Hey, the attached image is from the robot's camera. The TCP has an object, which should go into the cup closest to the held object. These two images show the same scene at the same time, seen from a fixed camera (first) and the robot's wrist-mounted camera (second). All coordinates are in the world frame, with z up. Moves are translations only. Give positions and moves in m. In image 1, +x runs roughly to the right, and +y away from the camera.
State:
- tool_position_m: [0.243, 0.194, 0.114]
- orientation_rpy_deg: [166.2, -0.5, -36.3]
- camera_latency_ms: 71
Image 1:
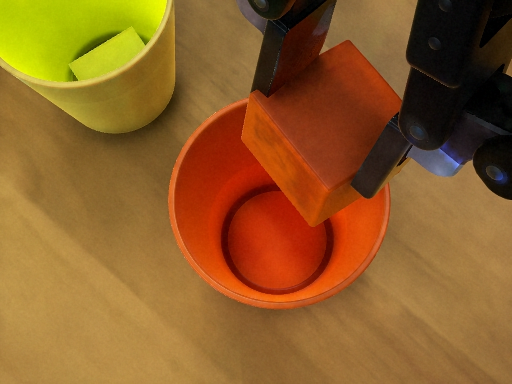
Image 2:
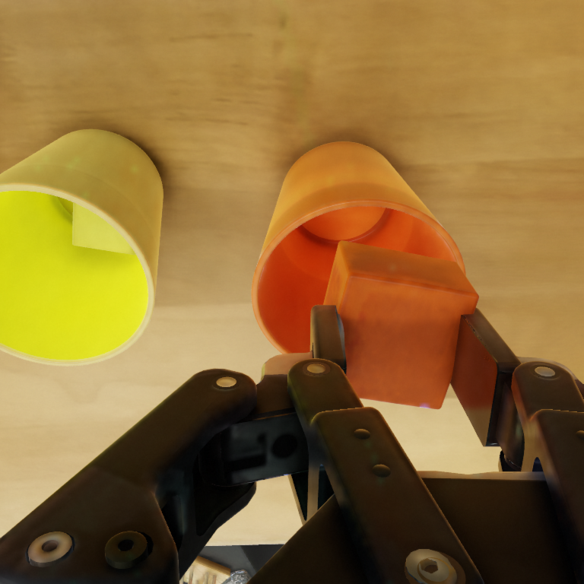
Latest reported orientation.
[166.2, -0.5, -36.3]
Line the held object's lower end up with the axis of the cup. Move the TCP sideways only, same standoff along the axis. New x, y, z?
[0.231, 0.185, 0.114]
